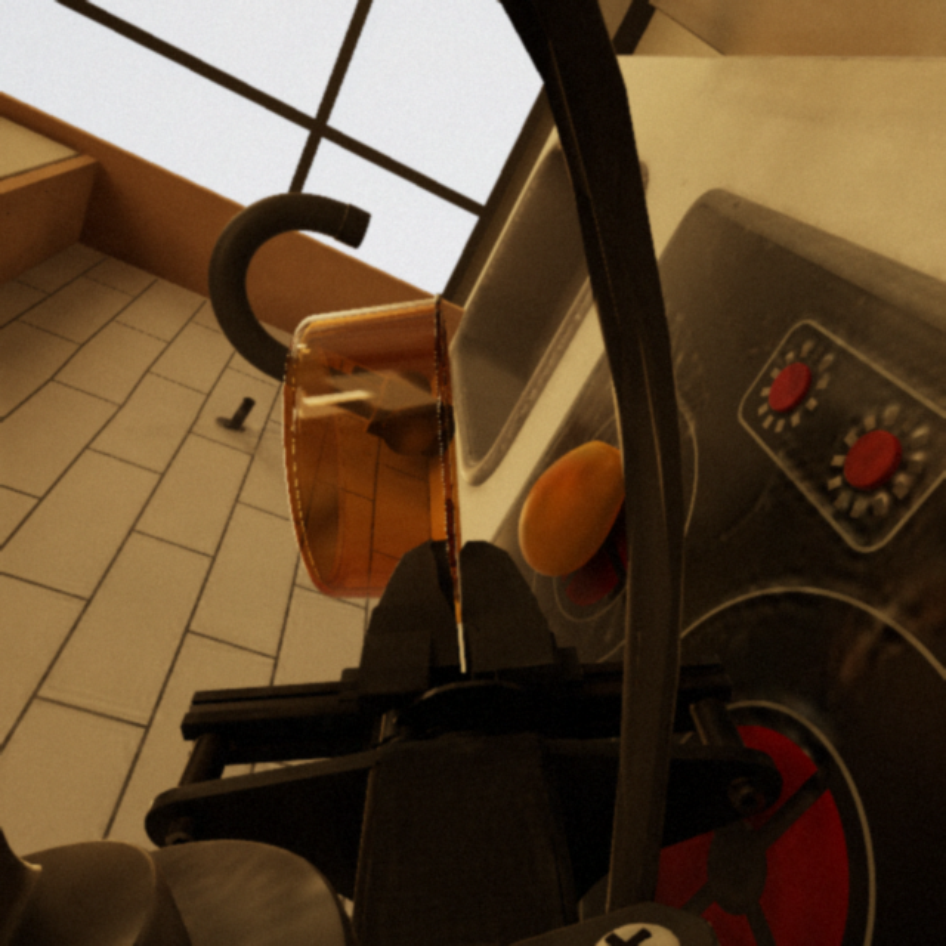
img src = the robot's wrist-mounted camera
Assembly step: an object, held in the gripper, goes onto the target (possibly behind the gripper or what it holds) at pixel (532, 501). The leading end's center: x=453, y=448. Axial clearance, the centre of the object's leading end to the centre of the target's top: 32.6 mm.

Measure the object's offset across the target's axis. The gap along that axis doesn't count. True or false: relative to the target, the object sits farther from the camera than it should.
False

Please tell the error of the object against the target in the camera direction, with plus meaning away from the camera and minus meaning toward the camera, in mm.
-13 mm

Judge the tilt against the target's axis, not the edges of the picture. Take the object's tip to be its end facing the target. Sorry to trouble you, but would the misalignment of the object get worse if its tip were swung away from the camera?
No

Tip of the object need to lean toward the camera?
No
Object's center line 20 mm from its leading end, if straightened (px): x=386, y=421
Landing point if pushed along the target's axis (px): x=554, y=490
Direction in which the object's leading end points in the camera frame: [1.00, -0.07, 0.00]
